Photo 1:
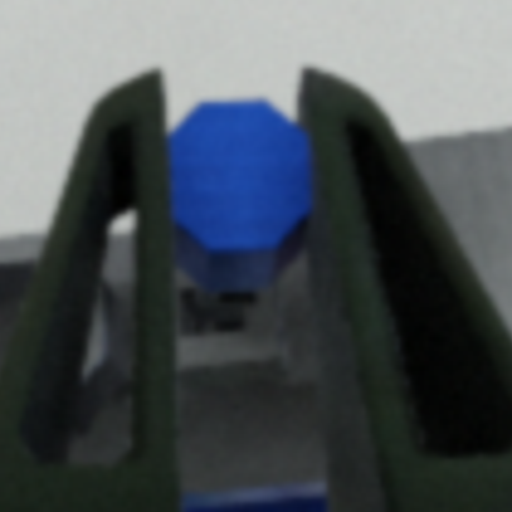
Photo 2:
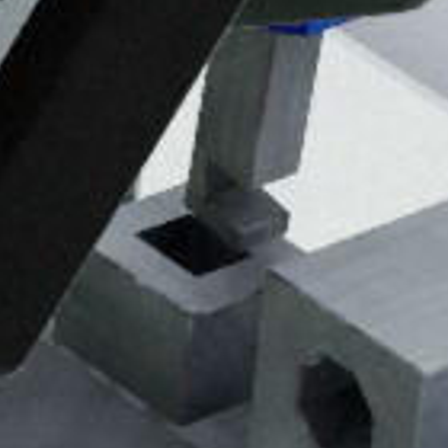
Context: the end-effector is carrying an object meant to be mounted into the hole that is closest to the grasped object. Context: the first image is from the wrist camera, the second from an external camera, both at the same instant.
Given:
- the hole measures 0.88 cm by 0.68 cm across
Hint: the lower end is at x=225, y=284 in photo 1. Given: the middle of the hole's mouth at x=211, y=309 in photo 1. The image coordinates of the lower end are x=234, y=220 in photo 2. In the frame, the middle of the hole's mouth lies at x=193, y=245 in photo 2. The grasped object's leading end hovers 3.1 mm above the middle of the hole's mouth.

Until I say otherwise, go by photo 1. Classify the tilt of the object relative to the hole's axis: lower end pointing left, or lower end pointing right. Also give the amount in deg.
7° left
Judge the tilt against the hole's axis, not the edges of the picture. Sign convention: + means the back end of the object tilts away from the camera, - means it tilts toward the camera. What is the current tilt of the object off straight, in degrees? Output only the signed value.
-4
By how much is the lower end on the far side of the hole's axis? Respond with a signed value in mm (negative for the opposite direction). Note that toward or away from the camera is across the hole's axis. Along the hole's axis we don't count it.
1.6
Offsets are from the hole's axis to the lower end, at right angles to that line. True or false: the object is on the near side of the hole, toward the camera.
False
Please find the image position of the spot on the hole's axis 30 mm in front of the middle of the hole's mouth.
x=180, y=237
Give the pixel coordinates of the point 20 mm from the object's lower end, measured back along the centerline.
x=230, y=239
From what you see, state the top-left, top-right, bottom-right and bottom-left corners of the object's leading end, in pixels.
x=194, y=264, x=254, y=261, x=257, y=304, x=196, y=307
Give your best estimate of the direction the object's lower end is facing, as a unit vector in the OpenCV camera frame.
[0.08, 0.35, 0.93]
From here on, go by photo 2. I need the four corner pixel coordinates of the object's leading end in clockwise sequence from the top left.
x=180, y=205, x=233, y=185, x=289, y=235, x=236, y=255
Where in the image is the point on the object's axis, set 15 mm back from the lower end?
x=258, y=84
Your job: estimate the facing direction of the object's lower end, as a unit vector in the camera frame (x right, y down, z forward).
[-0.16, 0.76, 0.63]
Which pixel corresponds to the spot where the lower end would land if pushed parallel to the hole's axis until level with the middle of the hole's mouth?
x=232, y=250
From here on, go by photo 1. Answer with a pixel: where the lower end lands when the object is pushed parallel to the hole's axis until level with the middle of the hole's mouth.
x=228, y=290
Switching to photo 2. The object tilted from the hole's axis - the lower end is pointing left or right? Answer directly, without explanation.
Left
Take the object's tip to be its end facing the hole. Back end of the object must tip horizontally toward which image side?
Left
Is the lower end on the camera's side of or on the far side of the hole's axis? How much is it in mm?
0.2 mm to the camera's side
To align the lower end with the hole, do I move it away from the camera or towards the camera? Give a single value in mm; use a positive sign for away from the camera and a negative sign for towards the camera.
0.2
